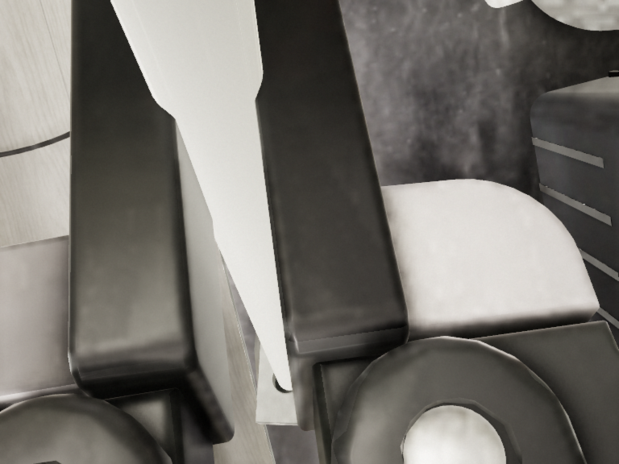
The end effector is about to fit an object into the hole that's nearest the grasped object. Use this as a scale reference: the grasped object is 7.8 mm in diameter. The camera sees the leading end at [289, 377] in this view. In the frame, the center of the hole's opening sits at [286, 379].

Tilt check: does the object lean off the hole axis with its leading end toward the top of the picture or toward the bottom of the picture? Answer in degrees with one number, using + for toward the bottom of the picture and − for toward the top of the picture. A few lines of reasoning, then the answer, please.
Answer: Leading end at [289, 377]
50 mm back along its center line: [283, 355]
If it were straight, that would be at [279, 358]
The difference has a component of 2.8 px toward the top of the picture
At about 4.02 px/mm, that's 2.8 / 4.02 = 0.7 mm
Its rear end leans asin(0.7 / 50) = 1° that way, so its leading end points toward the bottom of the picture
=> +1
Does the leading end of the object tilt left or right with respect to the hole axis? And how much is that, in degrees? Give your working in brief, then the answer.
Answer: Leading end at [289, 377]
50 mm back along its center line: [283, 355]
If it were straight, that would be at [279, 358]
The difference has a component of 3.6 px right
At about 3.98 px/mm, that's 3.6 / 3.98 = 0.9 mm
Its rear end leans asin(0.9 / 50) = 1° that way, so its leading end points left
=> 1° left
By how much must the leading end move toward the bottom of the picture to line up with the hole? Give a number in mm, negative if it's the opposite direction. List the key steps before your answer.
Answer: Leading end at [289, 377], hole at [286, 379]
Gap along the axis ≈ 16.2 mm
Pushed straight in, it lands at [291, 382]
Its miss has a component of 3.5 px toward the bottom of the picture
Scale that way ≈ 2.97 px/mm
Offset = 3.5 / 2.97 = 1.2 mm
=> -1.2
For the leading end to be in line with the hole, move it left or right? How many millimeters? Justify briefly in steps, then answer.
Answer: Leading end at [289, 377], hole at [286, 379]
Gap along the axis ≈ 16.2 mm
Pushed straight in, it lands at [291, 382]
Its miss has a component of 5.8 px right
Scale that way ≈ 2.92 px/mm
Offset = 5.8 / 2.92 = 2.0 mm
=> 2.0 mm left
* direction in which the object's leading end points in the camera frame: [0.00, 0.31, 0.95]
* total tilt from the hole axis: 1°
